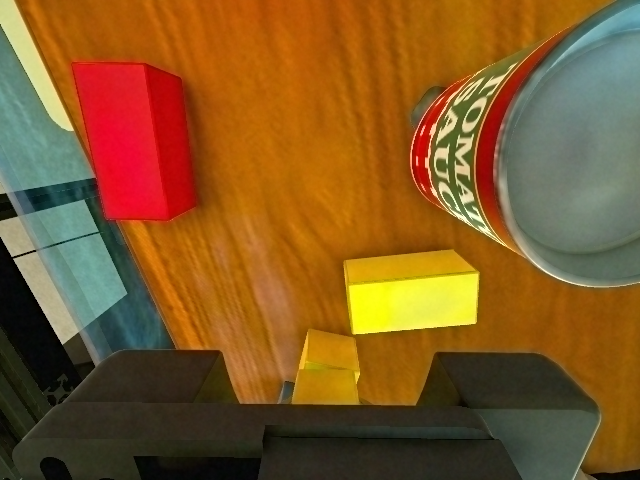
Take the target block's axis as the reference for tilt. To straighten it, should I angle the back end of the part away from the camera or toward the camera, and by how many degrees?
Away from the camera, 13 degrees

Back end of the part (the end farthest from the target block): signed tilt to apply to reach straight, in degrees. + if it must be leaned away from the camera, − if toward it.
13°

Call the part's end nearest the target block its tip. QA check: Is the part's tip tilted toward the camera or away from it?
The tip is tilted 13° away from the camera.

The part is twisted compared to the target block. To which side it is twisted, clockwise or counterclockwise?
Counterclockwise

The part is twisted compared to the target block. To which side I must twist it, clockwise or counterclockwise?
Clockwise

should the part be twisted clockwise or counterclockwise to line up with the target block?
clockwise
